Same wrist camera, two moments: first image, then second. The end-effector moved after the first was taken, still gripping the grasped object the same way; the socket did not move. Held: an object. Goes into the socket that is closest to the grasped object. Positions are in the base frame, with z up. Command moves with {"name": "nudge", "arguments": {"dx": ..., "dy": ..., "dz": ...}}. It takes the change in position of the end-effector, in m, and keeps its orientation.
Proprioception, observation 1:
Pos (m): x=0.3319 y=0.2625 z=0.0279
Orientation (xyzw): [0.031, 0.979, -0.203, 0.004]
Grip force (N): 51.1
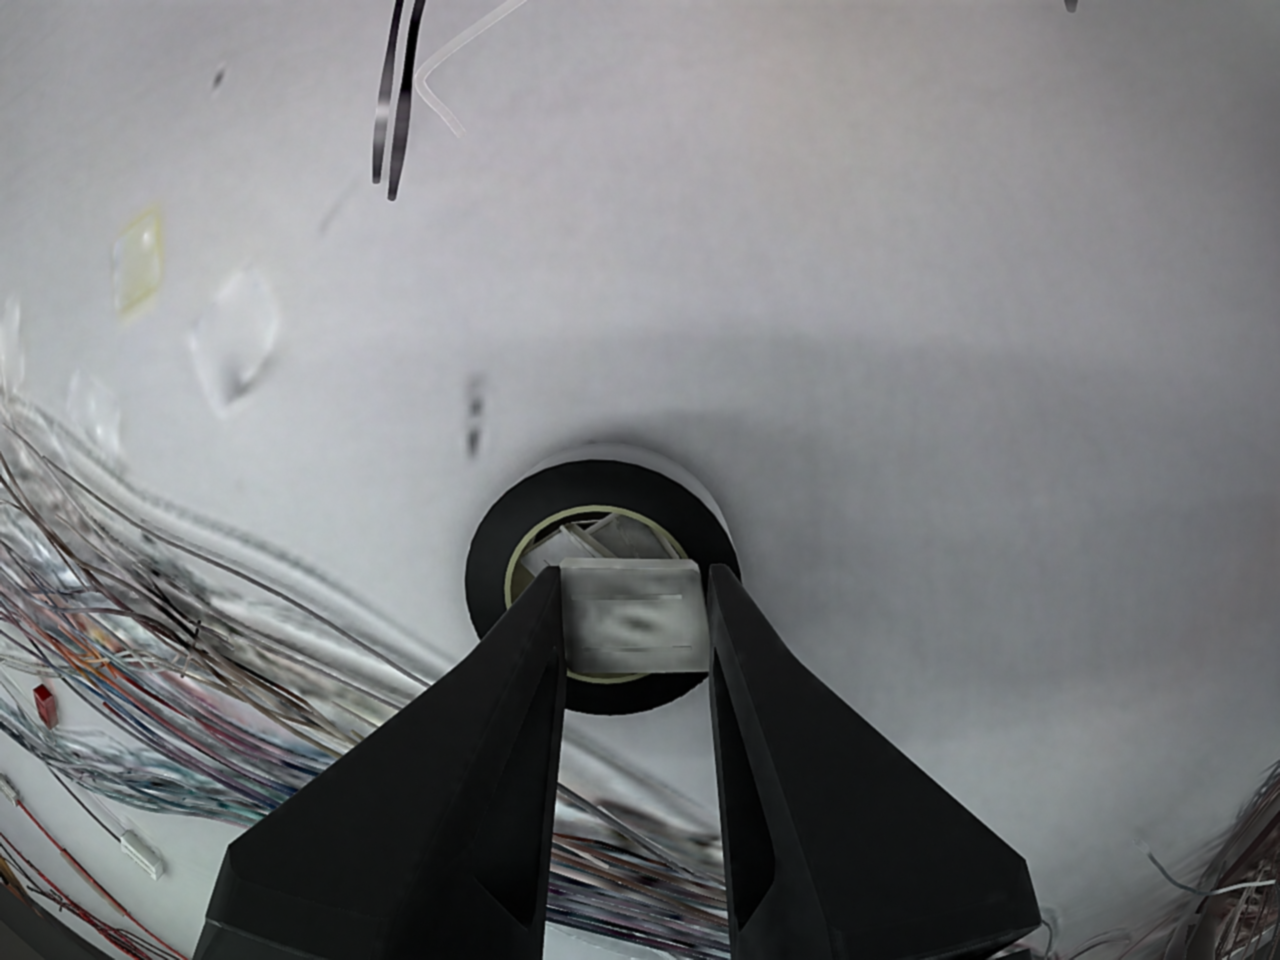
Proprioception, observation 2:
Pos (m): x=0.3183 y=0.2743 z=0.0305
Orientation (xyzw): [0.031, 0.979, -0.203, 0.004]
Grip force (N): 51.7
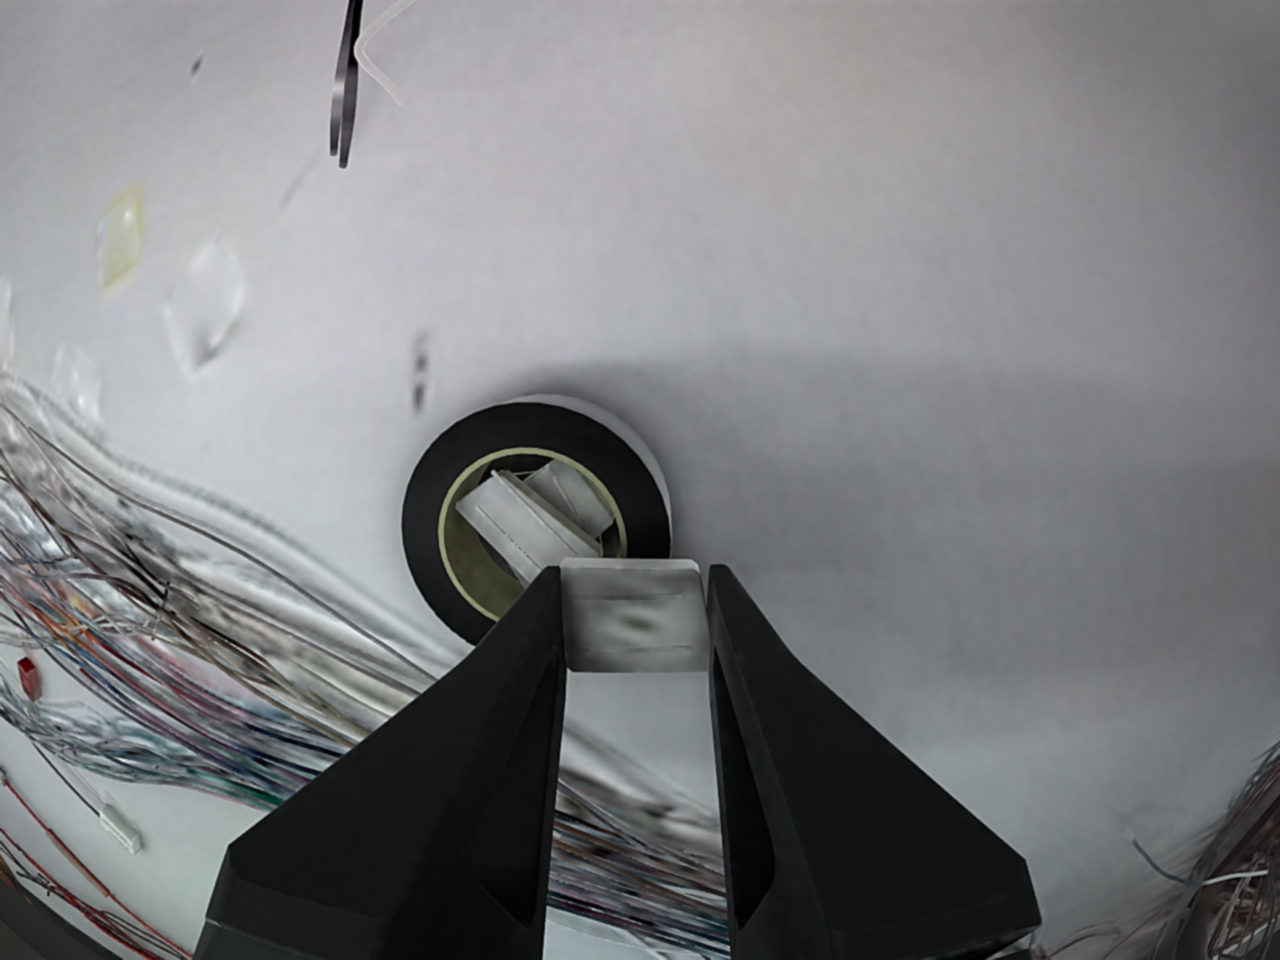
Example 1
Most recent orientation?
[0.031, 0.979, -0.203, 0.004]
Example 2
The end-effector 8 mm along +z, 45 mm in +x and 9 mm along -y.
{"name": "nudge", "arguments": {"dx": 0.0450, "dy": -0.0090, "dz": 0.0080}}
